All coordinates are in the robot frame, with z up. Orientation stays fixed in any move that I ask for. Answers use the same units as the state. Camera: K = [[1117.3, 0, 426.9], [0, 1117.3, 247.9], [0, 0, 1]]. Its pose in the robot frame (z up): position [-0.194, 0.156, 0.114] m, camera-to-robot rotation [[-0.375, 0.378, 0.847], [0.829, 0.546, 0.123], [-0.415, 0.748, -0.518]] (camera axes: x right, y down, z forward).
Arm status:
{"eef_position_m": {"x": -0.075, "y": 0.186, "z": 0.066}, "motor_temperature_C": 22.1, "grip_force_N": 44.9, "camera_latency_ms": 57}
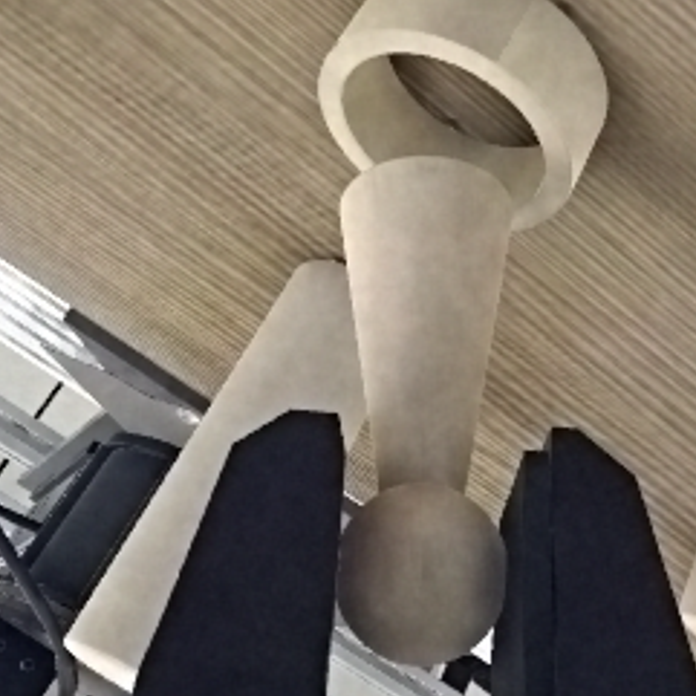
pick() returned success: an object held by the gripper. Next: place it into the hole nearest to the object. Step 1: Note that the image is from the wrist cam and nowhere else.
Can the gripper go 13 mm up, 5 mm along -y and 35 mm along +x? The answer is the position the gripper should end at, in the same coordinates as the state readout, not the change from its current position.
{"x": -0.040, "y": 0.181, "z": 0.079}
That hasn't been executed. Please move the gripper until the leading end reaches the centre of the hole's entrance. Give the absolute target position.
{"x": -0.073, "y": 0.183, "z": 0.053}
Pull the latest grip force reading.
44.9 N
